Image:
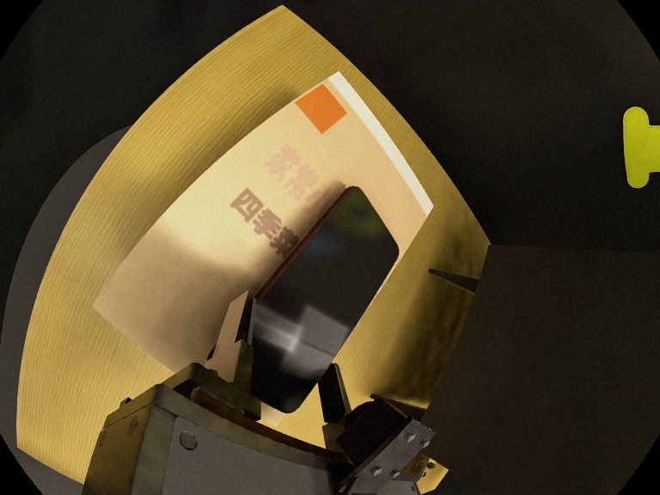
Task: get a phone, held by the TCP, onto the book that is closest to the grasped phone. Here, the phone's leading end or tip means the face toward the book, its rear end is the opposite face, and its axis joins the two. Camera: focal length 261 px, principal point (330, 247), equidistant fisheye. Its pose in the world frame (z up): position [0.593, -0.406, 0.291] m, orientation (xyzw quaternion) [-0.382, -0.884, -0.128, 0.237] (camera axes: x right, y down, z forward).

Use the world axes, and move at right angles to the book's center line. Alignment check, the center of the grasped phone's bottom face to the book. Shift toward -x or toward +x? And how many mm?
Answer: 27.0 mm -x

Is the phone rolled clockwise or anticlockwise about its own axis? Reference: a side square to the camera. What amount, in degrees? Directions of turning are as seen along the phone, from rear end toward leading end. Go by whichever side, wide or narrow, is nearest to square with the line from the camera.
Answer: 25 deg clockwise

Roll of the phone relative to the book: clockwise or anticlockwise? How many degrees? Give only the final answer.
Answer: 2 deg clockwise

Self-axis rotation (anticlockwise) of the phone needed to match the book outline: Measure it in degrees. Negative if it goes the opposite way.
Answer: 2

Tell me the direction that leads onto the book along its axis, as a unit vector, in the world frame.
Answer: [0.00, 0.00, -1.00]

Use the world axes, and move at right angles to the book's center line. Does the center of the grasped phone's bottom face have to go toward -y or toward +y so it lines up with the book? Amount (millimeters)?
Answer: 24.8 mm -y

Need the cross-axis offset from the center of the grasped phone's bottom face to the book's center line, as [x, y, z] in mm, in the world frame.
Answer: [-27.0, -24.8, 0.0]

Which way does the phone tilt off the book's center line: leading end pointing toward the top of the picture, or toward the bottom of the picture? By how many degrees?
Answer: 4 deg down

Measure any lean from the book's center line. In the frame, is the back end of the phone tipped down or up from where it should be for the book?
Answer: up

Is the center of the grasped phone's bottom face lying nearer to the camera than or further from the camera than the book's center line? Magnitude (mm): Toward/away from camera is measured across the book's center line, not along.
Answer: 9.6 mm further

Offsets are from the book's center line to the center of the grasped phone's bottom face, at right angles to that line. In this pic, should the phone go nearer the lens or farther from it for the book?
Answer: Nearer

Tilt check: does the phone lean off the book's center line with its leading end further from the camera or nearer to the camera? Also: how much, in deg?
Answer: 5 deg nearer

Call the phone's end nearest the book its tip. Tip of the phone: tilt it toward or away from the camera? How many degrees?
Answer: Away, 5°

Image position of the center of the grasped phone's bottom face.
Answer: (317, 297)

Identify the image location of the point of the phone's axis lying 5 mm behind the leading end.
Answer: (322, 298)

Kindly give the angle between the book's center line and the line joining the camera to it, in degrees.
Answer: 26

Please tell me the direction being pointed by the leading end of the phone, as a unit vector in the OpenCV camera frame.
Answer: [-0.60, 0.00, 0.80]

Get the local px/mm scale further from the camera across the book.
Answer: 1.2

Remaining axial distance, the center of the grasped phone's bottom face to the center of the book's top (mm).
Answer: 21.9 mm

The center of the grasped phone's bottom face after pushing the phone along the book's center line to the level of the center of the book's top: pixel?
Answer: (303, 291)

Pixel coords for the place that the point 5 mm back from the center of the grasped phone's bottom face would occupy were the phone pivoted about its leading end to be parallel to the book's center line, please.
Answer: (321, 299)
